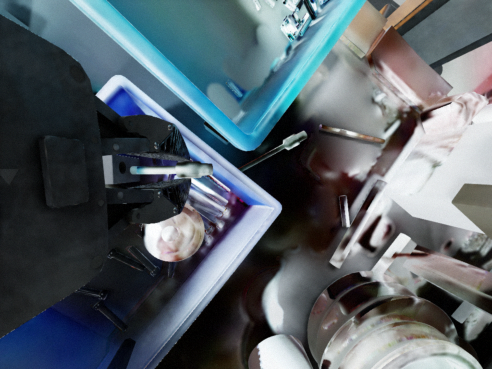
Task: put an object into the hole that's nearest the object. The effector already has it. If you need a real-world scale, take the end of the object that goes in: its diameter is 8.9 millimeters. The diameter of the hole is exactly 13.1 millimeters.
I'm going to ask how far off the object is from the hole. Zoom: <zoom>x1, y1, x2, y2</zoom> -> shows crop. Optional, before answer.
<zoom>90, 110, 190, 210</zoom>
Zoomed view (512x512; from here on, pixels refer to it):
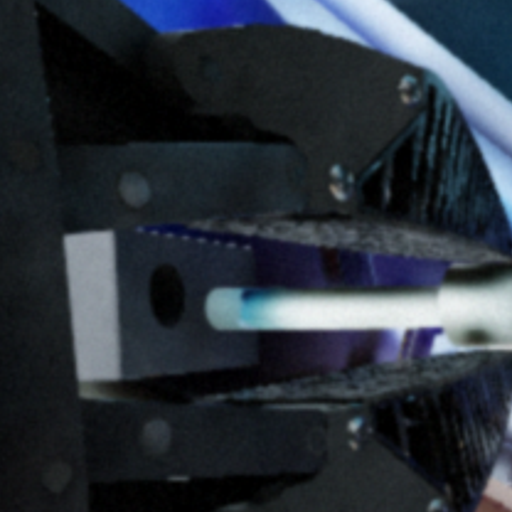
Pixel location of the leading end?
[219, 309]
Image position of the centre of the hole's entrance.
[167, 295]
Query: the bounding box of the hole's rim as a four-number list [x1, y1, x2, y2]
[149, 263, 185, 328]
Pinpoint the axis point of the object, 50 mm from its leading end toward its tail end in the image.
[447, 306]
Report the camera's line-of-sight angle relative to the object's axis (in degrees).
55°
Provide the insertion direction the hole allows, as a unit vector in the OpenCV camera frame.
[-0.99, 0.01, -0.12]
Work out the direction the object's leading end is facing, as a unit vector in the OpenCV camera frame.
[-1.00, 0.01, 0.06]
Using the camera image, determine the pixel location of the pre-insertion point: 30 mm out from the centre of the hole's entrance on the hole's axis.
[324, 296]
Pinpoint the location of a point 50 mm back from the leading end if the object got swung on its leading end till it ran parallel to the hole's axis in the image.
[461, 309]
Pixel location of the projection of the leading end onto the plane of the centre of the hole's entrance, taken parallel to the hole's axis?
[195, 309]
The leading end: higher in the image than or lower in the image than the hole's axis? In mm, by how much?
Lower, 2.7 mm
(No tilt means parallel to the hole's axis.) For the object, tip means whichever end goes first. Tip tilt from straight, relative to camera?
11° away from the camera.
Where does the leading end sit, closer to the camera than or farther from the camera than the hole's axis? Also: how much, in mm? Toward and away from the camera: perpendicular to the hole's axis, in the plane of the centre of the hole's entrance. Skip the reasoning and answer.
Farther, 10.7 mm
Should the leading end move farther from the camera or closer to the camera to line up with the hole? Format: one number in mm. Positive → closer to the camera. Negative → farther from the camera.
10.7
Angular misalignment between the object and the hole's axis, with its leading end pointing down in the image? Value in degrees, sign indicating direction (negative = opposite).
1
